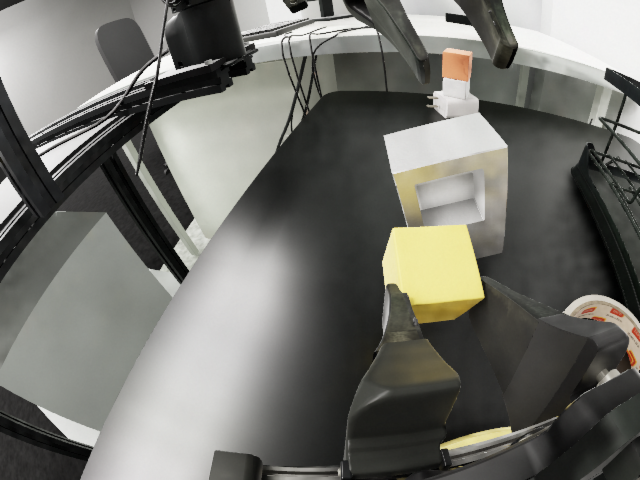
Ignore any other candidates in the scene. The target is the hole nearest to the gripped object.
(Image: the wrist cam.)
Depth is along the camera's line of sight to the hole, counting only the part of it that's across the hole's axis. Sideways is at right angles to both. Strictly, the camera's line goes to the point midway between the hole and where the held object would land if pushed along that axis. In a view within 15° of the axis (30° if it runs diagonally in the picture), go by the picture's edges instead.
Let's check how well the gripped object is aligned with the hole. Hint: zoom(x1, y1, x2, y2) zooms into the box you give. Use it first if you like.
zoom(250, 80, 540, 370)
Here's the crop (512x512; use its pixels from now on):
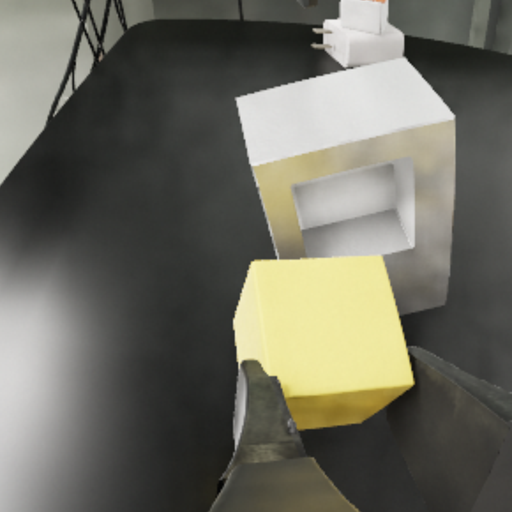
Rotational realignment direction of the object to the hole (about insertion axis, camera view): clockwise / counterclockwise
counterclockwise
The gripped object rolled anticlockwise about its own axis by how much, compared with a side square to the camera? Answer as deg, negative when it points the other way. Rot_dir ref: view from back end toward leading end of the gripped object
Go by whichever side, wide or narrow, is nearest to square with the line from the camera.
-19.6
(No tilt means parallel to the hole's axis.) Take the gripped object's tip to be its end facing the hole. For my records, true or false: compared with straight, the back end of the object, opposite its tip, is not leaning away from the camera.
False
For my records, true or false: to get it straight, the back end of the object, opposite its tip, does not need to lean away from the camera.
True
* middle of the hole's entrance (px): (358, 217)
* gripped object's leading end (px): (303, 289)
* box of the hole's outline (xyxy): [289, 155, 415, 271]
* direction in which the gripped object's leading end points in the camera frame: [-0.03, -0.88, 0.48]
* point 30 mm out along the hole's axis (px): (384, 291)
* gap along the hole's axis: 25.6 mm
